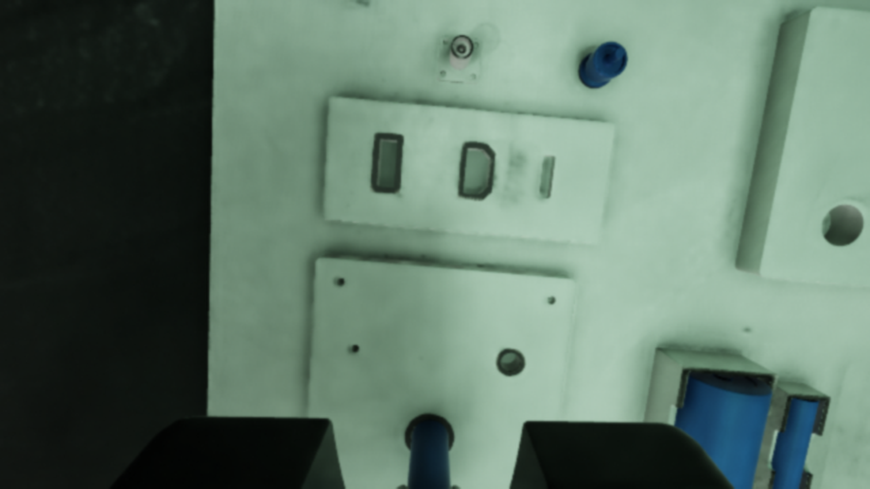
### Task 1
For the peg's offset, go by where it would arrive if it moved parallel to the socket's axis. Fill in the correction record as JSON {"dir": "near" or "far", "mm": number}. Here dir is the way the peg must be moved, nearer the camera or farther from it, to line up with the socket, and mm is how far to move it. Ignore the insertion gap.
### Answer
{"dir": "far", "mm": 2.0}
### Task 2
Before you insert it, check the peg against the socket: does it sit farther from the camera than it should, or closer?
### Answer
Closer
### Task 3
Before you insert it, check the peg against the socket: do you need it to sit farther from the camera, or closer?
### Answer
Farther
